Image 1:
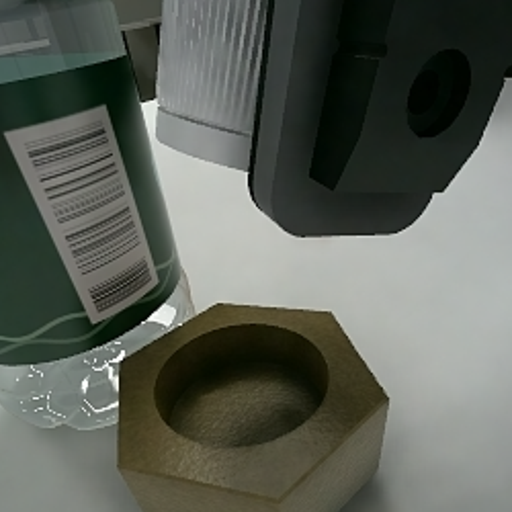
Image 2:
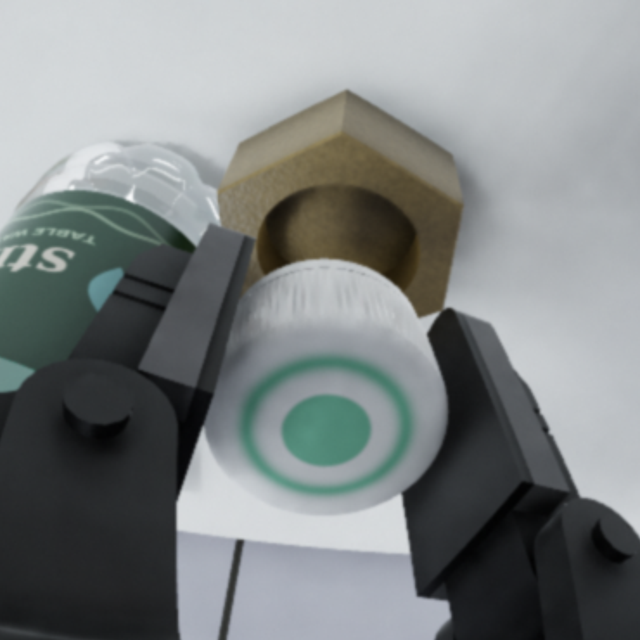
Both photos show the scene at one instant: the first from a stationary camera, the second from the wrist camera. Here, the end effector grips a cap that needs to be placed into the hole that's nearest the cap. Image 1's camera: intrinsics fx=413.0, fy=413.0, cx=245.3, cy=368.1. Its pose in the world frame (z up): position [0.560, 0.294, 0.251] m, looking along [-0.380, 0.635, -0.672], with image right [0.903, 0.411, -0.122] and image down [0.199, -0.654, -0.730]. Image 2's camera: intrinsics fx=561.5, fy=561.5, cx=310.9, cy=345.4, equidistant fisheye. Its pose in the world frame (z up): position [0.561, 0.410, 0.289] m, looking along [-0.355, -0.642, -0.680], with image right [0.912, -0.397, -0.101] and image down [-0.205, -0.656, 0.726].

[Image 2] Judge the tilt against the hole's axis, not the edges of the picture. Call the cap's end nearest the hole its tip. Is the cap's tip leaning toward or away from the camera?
It's leaning away from the camera.
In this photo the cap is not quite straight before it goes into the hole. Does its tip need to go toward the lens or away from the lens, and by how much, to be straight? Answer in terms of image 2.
Toward the lens, 19.5°
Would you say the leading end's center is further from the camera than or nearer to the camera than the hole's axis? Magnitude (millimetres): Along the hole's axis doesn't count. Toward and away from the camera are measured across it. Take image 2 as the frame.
Nearer, 10.3 mm
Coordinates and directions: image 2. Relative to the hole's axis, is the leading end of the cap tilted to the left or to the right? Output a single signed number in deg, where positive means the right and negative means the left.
-4.7
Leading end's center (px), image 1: [258, 158]
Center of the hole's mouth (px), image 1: [240, 376]
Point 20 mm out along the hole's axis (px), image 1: [224, 290]
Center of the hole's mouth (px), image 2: [337, 255]
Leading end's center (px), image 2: [323, 353]
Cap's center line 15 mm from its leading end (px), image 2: [325, 410]
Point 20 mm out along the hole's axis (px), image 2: [330, 321]
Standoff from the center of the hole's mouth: 37.6 mm
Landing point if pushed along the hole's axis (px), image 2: [339, 214]
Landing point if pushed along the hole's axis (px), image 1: [276, 350]
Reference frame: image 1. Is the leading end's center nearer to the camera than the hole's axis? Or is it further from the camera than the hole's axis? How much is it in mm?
Further, 6.3 mm
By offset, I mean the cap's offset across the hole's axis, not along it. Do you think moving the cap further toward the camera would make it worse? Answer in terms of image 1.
No
